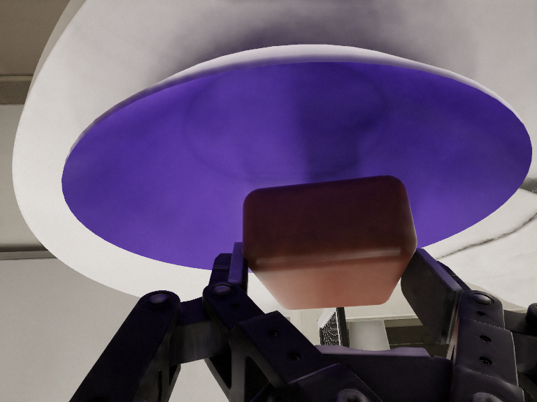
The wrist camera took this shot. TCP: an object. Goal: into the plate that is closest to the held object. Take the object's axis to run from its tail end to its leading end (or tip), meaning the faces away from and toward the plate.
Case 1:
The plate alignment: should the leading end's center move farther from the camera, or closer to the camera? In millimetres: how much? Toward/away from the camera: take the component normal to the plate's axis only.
closer, 9.7 mm
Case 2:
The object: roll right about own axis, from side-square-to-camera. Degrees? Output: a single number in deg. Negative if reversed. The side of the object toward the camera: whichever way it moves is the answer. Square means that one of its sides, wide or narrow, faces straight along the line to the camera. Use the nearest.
0
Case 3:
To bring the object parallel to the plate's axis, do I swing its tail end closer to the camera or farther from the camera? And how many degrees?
0 deg
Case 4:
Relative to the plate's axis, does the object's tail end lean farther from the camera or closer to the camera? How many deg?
0 deg
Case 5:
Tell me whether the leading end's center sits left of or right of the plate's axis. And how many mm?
right, 16.4 mm
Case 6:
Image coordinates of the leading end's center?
(325, 222)
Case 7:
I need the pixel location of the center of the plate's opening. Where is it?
(291, 216)
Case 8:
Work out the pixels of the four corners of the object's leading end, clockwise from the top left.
(248, 186), (395, 170), (376, 246), (281, 254)
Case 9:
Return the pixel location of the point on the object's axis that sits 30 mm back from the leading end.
(331, 281)
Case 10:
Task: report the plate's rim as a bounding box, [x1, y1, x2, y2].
[66, 63, 525, 270]
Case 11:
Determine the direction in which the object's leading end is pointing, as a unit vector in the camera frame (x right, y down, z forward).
[-0.03, -0.90, 0.44]
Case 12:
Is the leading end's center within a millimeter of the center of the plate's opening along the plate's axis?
yes
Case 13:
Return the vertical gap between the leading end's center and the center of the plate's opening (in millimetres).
0.8 mm
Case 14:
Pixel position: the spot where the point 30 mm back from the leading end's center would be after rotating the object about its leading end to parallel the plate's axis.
(332, 281)
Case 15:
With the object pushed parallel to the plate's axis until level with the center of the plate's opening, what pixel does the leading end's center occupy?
(325, 221)
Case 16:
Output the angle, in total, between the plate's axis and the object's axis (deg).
1 deg
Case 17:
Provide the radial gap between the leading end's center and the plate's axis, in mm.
19.0 mm
